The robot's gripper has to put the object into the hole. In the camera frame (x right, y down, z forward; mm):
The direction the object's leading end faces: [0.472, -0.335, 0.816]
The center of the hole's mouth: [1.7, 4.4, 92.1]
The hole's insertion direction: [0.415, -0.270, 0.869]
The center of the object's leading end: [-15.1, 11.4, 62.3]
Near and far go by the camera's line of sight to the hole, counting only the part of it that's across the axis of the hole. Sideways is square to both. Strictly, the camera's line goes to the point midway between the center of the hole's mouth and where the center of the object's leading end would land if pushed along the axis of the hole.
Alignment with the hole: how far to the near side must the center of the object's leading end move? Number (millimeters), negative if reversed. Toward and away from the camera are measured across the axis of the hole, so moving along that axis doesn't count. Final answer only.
+0.6
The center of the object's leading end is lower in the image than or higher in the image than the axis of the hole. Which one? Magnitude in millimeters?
3.4 mm higher
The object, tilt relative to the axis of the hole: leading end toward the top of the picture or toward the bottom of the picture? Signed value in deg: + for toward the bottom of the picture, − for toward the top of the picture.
-1
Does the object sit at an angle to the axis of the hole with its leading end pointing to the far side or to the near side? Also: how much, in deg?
6° to the near side
